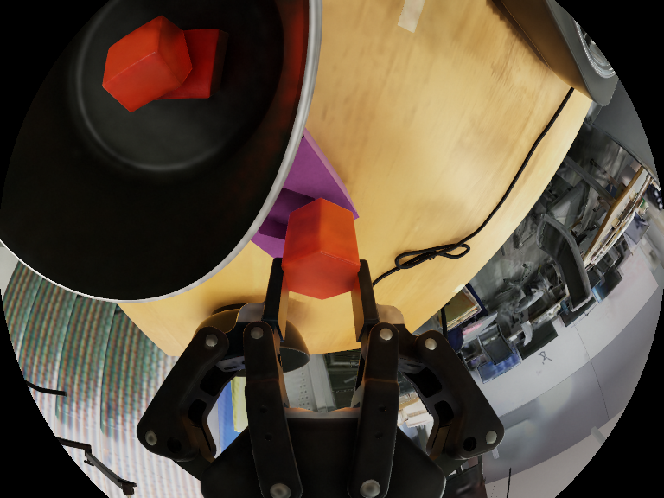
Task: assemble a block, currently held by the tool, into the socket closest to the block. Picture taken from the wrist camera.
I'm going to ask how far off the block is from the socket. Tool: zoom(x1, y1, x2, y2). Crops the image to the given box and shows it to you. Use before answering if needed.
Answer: zoom(210, 120, 410, 320)
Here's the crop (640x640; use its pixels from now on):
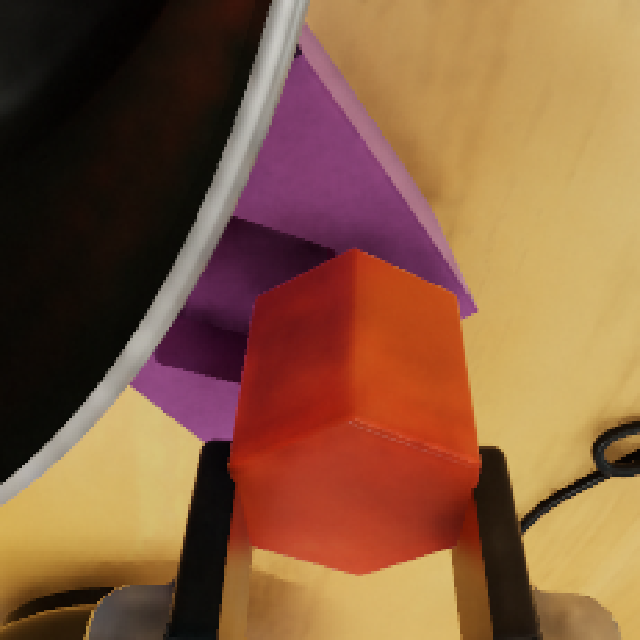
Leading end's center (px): [356, 337]
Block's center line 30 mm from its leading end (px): [356, 460]
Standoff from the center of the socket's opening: 8 mm
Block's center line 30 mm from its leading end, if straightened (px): [389, 459]
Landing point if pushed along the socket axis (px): [350, 311]

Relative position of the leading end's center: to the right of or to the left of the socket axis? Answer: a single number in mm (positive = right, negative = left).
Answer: 21

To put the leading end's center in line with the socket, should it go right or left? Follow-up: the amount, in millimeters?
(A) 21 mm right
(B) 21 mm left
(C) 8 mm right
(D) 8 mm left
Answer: B

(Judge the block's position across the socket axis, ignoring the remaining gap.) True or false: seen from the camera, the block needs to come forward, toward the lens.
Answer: True

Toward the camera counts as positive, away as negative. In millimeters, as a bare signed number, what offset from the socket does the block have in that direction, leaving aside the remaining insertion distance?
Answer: -6

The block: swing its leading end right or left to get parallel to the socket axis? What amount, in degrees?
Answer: Left, 10 degrees

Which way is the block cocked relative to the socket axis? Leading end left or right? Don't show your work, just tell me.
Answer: Right
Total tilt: 10 degrees
